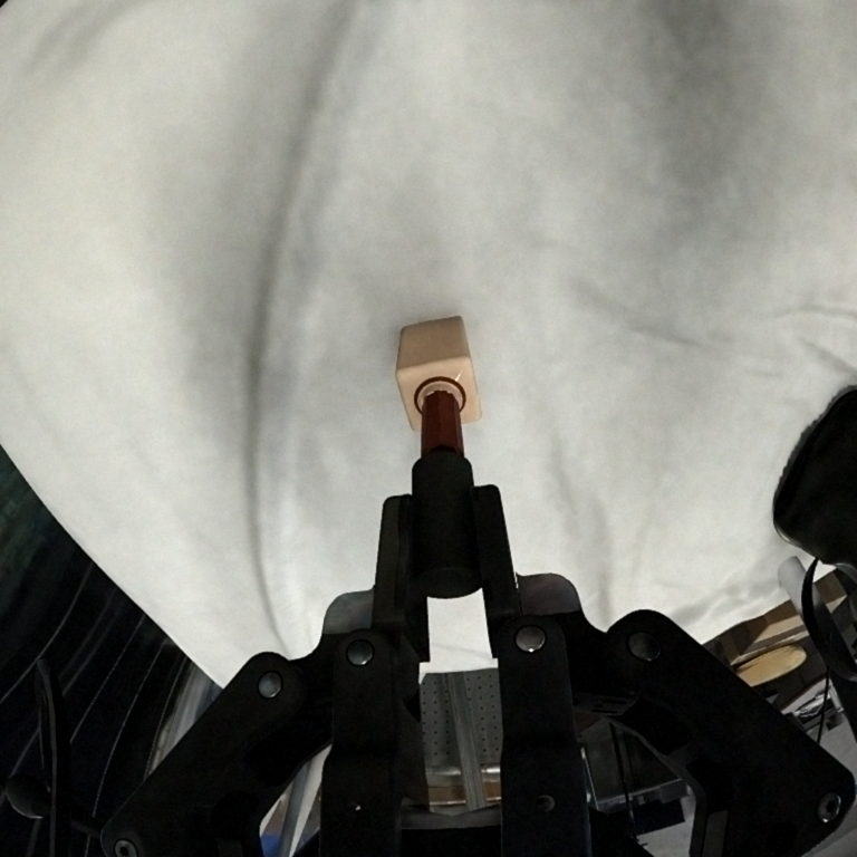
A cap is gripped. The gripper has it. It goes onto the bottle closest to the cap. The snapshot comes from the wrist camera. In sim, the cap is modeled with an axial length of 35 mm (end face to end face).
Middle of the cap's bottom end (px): [441, 471]
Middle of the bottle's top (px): [442, 457]
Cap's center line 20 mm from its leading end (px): [445, 532]
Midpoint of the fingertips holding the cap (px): [445, 514]
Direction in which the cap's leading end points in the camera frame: [-0.03, -0.69, 0.72]
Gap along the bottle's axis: 6.4 mm
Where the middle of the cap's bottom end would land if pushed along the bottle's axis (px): [441, 456]
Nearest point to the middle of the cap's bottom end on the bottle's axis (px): [443, 472]

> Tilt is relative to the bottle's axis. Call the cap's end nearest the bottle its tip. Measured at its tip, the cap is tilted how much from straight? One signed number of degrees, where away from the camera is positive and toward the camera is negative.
-9°

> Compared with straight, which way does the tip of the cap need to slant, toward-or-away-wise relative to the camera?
Away from the camera

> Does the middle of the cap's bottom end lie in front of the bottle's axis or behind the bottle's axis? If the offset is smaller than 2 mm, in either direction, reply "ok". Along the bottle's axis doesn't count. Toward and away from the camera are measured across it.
ok

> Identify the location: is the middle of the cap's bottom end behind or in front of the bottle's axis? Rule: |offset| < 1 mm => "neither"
neither

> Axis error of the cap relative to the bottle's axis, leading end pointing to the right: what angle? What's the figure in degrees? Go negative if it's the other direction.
-1
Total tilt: 9°
